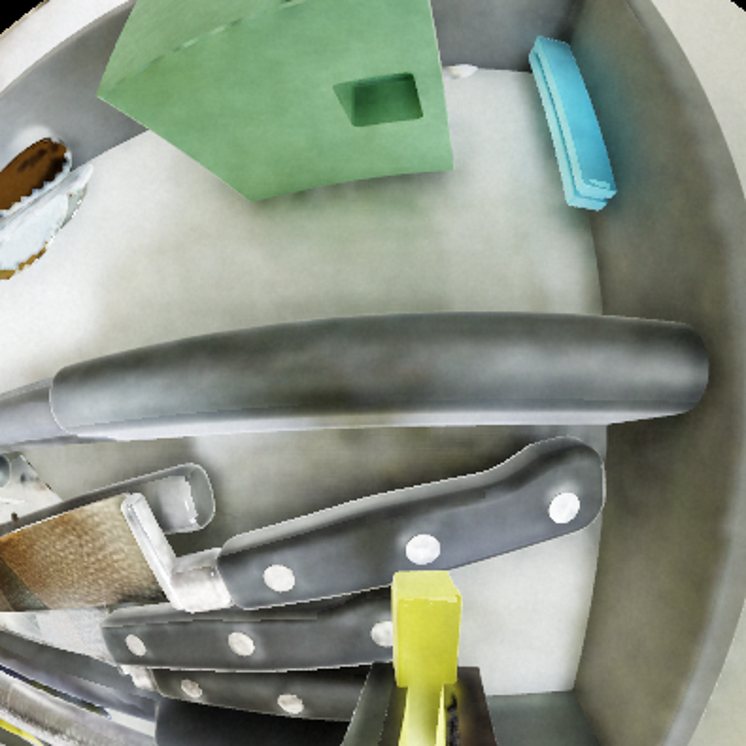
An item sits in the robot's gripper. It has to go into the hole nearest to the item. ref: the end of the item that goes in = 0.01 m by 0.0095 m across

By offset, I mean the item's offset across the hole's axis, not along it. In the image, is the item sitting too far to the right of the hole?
Yes

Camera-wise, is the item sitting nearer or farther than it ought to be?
nearer

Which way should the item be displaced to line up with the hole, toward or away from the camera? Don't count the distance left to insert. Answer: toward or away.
away

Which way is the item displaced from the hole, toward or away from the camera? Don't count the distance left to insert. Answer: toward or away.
toward
